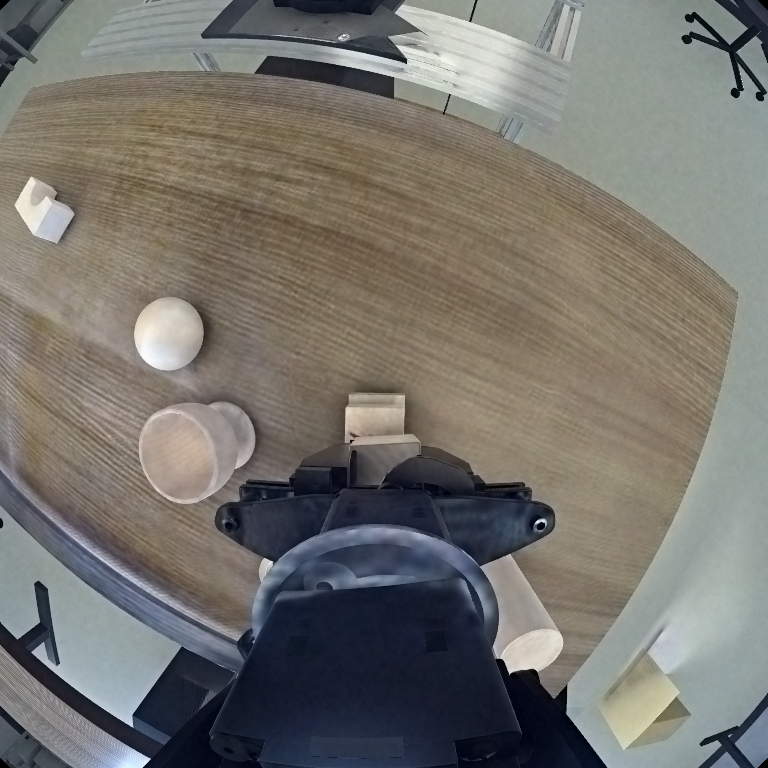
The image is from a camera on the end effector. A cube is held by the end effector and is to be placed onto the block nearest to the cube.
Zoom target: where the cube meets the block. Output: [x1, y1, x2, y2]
[210, 350, 460, 600]
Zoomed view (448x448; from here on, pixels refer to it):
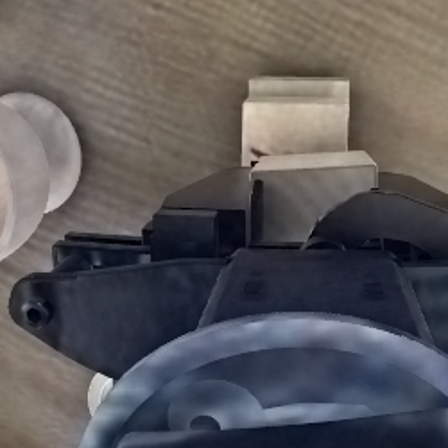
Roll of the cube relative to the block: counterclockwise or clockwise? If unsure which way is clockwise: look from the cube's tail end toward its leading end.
Counterclockwise
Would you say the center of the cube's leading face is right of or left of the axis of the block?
Right
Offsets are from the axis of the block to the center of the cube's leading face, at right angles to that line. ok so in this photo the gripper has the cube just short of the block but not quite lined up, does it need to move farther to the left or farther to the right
farther to the left
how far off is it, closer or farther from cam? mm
closer, 2.4 mm
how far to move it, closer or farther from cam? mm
farther, 2.4 mm
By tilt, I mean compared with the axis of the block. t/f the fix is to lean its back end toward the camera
false
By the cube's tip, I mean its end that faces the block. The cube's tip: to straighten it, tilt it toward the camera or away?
Toward, by 5°.
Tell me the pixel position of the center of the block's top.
(292, 209)
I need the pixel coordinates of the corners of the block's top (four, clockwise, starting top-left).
(242, 100), (350, 103), (340, 310), (239, 305)
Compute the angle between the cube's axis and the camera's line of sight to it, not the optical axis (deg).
11
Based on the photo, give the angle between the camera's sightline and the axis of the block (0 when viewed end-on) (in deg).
16
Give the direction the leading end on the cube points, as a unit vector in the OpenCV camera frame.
[0.01, 0.04, 1.00]
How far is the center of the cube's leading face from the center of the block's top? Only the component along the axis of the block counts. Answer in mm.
3.5 mm
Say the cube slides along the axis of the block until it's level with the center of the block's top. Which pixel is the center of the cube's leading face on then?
(313, 203)
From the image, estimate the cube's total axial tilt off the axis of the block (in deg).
5
